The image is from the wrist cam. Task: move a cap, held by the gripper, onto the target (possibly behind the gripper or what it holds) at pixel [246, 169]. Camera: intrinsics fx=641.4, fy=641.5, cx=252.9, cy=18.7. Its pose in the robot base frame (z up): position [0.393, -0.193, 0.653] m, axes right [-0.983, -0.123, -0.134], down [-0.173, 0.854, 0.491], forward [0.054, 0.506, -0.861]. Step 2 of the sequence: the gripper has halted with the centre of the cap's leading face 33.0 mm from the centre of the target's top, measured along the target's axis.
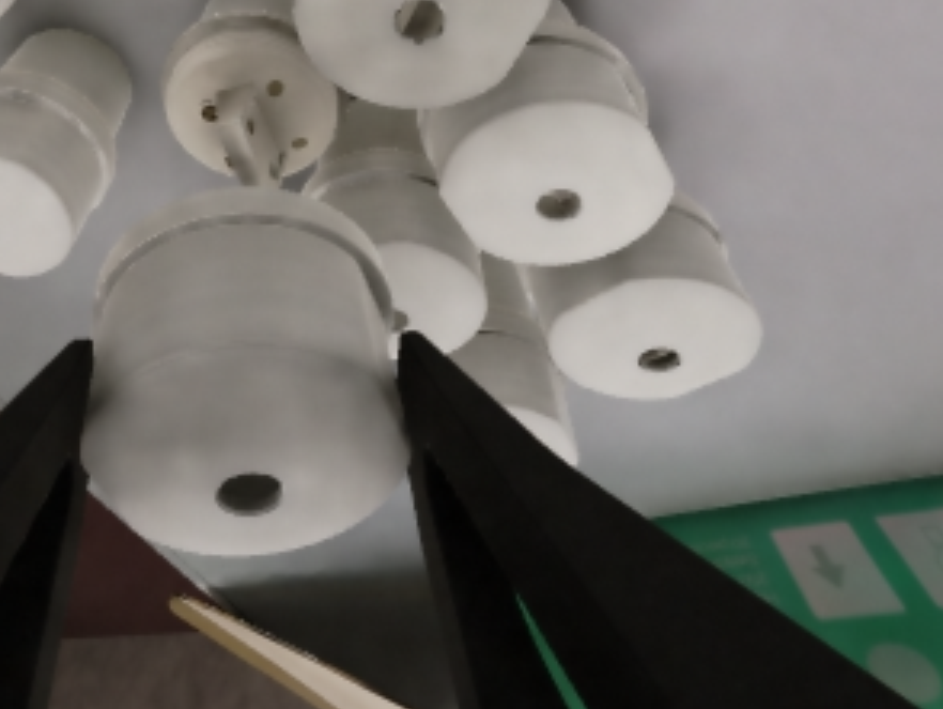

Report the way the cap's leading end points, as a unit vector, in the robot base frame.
[0.17, 0.12, -0.98]
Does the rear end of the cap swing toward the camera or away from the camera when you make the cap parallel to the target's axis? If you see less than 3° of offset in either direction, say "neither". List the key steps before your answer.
If it were straight, the cap would be seen about 54° from end-on
It's seen about 48° from end-on
Its rear end leans 54 - 48 = 6° toward the camera, so its leading end points away from the camera
Answer: Away
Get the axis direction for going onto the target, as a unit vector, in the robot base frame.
[0.00, 0.00, -1.00]
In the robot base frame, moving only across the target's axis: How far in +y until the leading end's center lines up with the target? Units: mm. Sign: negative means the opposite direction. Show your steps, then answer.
Move right ≈ -4.1 mm, along [-1.00, 0.01, 0.00]
Move away from the camera ≈ 0.6 mm, along [0.01, 1.00, 0.00]
y: -4.1 × 0.01 + 0.6 × 1.0 = 0.6 mm
Answer: 0.6
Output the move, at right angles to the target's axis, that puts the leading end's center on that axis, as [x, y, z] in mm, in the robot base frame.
[4.1, 0.5, 0.0]
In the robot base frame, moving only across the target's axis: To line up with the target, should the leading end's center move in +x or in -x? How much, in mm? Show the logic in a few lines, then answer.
Move right ≈ -4.1 mm, along [-1.00, 0.01, 0.00]
Move away from the camera ≈ 0.6 mm, along [0.01, 1.00, 0.00]
x: -4.1 × -1.0 + 0.6 × 0.01 = 4.1 mm
Answer: +x, 4.1 mm
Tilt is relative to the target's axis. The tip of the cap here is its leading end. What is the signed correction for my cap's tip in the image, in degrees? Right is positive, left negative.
10°
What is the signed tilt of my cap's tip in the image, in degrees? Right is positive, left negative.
-10°
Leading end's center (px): [242, 301]
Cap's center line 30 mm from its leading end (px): [250, 485]
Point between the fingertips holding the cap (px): [247, 368]
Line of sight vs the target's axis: 44°
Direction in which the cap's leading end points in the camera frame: [-0.05, -0.41, 0.91]
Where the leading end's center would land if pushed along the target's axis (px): [264, 170]
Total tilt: 12°
